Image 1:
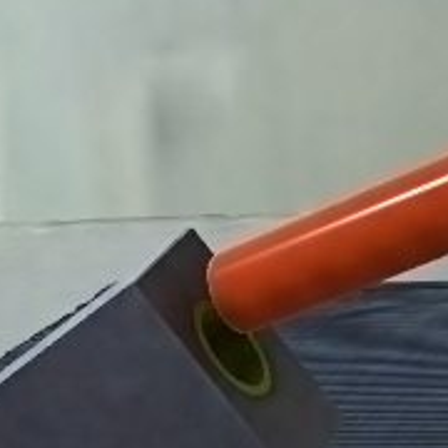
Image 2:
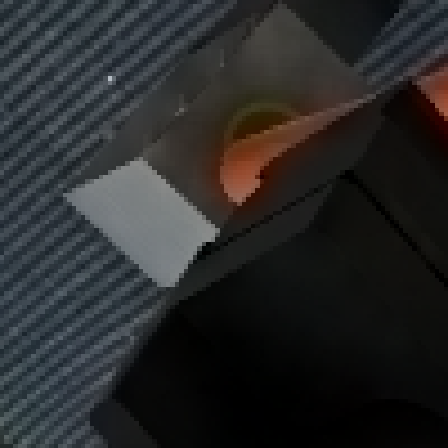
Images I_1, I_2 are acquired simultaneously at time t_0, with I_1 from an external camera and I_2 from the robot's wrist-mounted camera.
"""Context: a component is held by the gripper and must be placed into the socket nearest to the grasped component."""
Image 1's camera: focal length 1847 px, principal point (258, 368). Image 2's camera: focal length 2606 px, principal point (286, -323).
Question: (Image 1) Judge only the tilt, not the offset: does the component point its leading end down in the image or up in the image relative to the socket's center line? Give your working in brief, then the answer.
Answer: Leading end at (232, 293)
10 mm back along its center line: (317, 258)
If it were straight, that would be at (310, 235)
The difference has a component of 22.6 px down in the image
At about 10.61 px/mm, that's 22.6 / 10.61 = 2.1 mm
Its tail end leans asin(2.1 / 10) = 12° that way, so its leading end points up in the image
Final answer: up
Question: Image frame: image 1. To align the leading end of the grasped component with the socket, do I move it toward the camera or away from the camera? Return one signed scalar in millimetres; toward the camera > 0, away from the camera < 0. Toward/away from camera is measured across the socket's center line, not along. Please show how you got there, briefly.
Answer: Image 1: leading end at (232, 293), socket at (232, 347)
Image 2: leading end at (252, 173), socket at (268, 147)
Let g be the gap along the axis, d the offset away from image 1's camera, and s the offset downward in image 1
s ≈ -4.2 mm
In image 1 it looks 3.0 mm out along the axis: 0.91 g + 0.42 d + 0.01 s = 3.0
In image 2 it looks 2.1 mm across the axis (down is positive): -0.93 d - 0.36 s = 2.1
Solving: g = 3.6 mm, d = -0.6 mm
Final answer: -0.6
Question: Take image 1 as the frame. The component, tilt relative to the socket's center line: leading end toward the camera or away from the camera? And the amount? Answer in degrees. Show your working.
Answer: If it were straight, the component would be seen about 66° from end-on
It's seen about 60° from end-on
Its tail end leans 66 - 60 = 6° toward the camera, so its leading end points away from the camera
Final answer: away, 6°
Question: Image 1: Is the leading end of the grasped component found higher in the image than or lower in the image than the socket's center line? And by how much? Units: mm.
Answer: higher, 4.2 mm
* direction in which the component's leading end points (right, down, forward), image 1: [-0.81, 0.31, 0.50]
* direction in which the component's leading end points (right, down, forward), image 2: [-0.45, 0.29, 0.84]
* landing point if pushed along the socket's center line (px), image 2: (245, 175)
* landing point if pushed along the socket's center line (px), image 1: (205, 313)
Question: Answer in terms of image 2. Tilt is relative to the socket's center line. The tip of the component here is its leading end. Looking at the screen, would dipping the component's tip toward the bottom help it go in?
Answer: No
